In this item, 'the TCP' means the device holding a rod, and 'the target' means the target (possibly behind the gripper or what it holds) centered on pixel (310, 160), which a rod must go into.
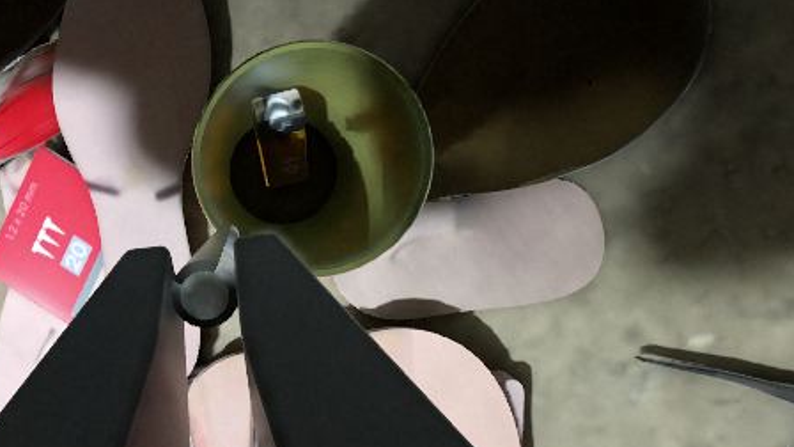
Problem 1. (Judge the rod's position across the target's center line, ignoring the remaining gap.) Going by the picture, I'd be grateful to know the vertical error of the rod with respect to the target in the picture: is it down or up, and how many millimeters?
Down, 21.9 mm

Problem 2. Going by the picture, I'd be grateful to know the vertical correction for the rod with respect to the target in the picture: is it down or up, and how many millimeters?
Up, 21.9 mm

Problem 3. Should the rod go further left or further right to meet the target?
right

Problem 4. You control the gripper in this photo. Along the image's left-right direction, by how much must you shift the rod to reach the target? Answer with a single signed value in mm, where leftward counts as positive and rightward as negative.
-25.1 mm

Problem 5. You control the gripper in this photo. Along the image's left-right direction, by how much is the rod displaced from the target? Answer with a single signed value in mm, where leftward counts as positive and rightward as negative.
+25.1 mm
